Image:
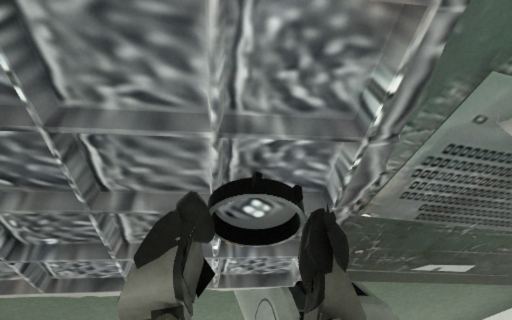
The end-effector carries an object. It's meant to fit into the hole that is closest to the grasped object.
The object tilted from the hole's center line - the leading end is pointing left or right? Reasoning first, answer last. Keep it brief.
Leading end at (255, 203)
10 mm back along its center line: (255, 220)
If it were straight, that would be at (256, 220)
The difference has a component of 1.5 px left
At about 2.1 px/mm, that's 1.5 / 2.1 = 0.7 mm
Its back end leans asin(0.7 / 10) = 4° that way, so its leading end points right
So: Right
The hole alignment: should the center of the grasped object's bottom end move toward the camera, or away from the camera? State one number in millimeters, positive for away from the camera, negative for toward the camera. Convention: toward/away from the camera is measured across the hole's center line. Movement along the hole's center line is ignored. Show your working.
Leading end at (255, 203), hole at (282, 180)
Gap along the axis ≈ 10.8 mm
Pushed straight in, it lands at (254, 186)
Its miss has a component of 3.2 px away from the camera
Scale that way ≈ 1.22 px/mm
Offset = 3.2 / 1.22 = 2.6 mm
So: -2.6
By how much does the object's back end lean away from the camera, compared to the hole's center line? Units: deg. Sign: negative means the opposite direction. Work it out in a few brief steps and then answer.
Leading end at (255, 203)
10 mm back along its center line: (255, 220)
If it were straight, that would be at (256, 220)
The difference has a component of 0.1 px away from the camera
At about 1.15 px/mm, that's 0.1 / 1.15 = 0.1 mm
Its back end leans asin(0.1 / 10) = 1° that way, so its leading end points toward the camera
So: +1
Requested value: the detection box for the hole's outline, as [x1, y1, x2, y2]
[217, 137, 362, 210]
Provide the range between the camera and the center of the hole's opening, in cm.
14.6 cm
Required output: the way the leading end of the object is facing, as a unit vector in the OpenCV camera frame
[0.01, -0.72, 0.69]
